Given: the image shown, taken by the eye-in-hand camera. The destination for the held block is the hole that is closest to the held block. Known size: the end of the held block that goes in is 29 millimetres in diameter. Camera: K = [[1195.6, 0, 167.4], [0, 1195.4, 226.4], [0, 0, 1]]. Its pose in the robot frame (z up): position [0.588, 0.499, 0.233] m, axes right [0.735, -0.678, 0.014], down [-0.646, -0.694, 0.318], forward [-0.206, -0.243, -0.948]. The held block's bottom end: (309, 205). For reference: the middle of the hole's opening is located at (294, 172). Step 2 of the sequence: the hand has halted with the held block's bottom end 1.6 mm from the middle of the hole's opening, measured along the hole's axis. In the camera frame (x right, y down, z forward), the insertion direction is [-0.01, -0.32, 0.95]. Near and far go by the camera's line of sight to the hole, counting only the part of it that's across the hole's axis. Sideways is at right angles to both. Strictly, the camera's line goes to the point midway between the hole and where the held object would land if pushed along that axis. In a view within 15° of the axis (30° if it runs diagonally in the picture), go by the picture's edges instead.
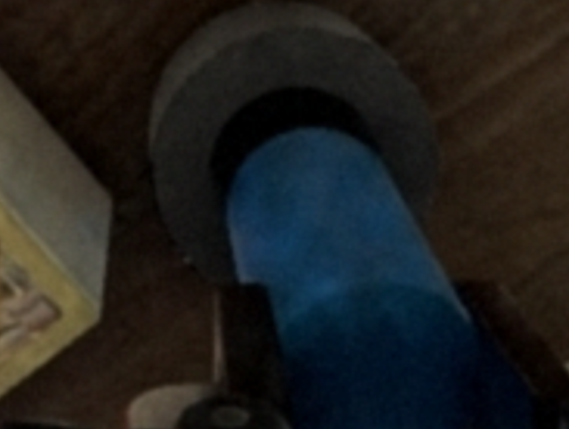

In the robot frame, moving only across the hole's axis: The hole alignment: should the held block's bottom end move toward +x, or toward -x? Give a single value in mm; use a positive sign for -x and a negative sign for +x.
-2.0
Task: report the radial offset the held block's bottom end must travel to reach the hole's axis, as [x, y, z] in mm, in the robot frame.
[2.0, 5.8, 0.0]
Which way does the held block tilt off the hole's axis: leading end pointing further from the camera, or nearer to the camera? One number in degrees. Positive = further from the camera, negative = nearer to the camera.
-5
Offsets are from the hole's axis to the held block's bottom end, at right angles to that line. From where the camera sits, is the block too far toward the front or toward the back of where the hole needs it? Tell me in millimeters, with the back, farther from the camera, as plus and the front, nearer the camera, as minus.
+6.2 mm
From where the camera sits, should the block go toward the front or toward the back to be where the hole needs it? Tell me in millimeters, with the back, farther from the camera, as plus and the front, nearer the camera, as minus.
-6.2 mm
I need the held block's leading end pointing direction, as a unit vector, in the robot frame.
[0.05, 0.08, -1.00]
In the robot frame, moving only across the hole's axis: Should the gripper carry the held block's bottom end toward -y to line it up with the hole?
no
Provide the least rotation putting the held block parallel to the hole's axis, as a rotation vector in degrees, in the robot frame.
[-4, 3, 0]
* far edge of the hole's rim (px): (325, 246)
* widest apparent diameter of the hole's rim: 173 px
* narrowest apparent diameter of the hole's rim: 163 px
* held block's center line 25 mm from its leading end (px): (331, 267)
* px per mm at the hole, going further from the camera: 5.5
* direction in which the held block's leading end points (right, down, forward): [-0.03, -0.40, 0.92]
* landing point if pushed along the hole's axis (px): (307, 202)
